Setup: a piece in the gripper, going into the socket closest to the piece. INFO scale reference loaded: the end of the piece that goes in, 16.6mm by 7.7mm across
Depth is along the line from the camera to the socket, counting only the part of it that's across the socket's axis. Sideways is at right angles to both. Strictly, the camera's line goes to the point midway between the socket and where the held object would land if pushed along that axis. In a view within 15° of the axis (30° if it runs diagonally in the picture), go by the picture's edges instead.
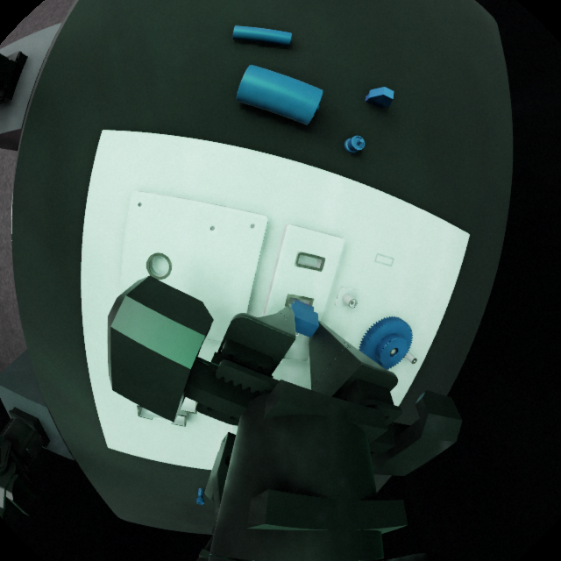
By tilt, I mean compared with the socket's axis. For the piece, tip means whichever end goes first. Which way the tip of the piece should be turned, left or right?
It should be turned to the left.

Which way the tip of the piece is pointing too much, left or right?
It points too much to the right.

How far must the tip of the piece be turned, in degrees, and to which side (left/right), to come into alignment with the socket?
17 degrees, left

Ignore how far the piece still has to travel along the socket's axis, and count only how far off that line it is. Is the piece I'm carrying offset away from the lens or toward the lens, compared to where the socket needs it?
It's offset toward the lens.

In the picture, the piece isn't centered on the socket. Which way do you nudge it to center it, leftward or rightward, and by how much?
Leftward, 1.6 mm

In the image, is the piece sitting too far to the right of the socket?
Yes

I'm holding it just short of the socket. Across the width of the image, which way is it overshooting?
To the right.

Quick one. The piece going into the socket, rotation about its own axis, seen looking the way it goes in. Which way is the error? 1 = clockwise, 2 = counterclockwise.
1

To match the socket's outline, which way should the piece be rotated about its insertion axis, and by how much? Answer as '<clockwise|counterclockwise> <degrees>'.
counterclockwise 6
